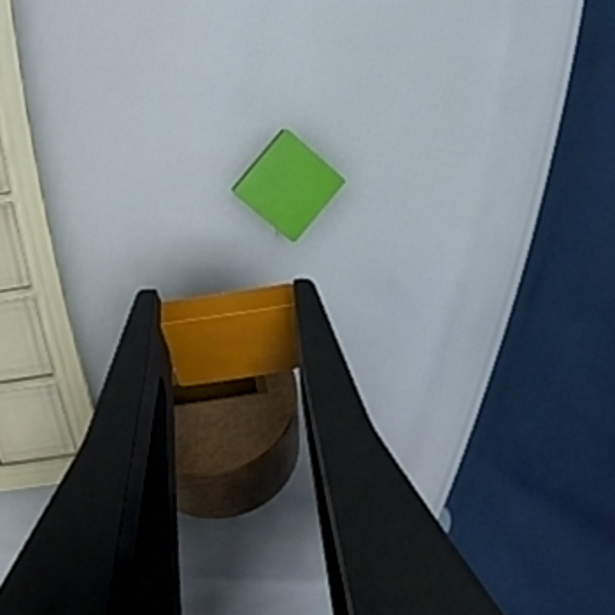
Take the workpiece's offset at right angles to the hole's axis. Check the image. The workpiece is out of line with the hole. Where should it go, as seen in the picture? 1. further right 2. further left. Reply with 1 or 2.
2
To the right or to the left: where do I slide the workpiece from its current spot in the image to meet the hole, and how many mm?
To the left, 9 mm
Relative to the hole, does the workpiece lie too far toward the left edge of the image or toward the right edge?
It lies too far toward the right edge.
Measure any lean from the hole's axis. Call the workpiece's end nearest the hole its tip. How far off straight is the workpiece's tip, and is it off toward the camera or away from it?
5.6°, away from the camera
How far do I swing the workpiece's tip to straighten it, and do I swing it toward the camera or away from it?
5.6°, toward the camera
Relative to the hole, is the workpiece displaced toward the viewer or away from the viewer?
Toward the viewer
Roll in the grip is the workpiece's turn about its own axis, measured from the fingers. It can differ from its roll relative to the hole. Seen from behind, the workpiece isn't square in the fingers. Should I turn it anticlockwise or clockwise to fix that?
clockwise
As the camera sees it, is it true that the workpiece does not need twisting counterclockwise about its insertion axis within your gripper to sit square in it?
Yes
